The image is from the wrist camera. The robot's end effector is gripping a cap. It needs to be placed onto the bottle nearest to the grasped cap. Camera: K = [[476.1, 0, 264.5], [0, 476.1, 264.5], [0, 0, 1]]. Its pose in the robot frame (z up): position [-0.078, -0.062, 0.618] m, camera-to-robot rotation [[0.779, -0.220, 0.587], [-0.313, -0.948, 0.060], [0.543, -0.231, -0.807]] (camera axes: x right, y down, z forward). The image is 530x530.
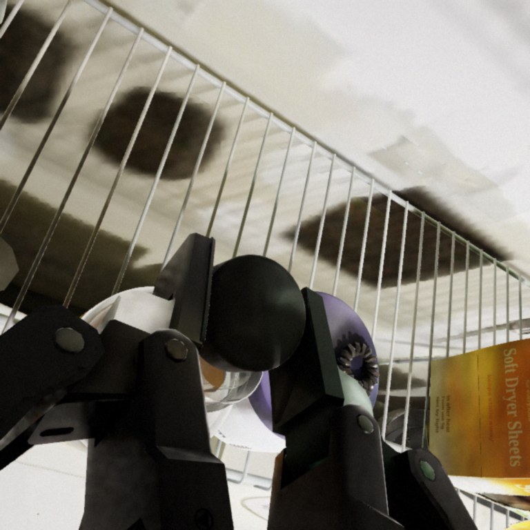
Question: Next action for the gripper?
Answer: Swing the cap's rear end 2° up in the image and 4° away from the camera, pivoting on its leading end. Shift the cap 12 mm down in the image. Then slide it straight on.

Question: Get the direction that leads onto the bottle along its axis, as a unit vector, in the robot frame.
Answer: [0.00, 0.00, -1.00]

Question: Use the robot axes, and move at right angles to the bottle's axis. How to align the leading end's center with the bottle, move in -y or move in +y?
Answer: -y

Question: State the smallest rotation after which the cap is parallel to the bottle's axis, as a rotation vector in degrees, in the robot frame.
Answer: [-2, 4, 0]

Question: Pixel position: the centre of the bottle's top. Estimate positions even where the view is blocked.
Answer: (230, 360)

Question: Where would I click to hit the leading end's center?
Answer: (236, 316)

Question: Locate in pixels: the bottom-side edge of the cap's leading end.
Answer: (246, 371)

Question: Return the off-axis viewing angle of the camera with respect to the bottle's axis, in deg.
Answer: 29°

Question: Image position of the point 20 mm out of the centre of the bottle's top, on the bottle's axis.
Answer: (268, 354)

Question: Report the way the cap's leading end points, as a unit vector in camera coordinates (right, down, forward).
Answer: [-0.50, 0.19, 0.85]

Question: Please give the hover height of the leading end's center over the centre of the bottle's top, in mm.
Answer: 10 mm

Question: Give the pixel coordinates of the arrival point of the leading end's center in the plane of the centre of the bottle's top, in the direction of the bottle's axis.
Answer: (219, 321)
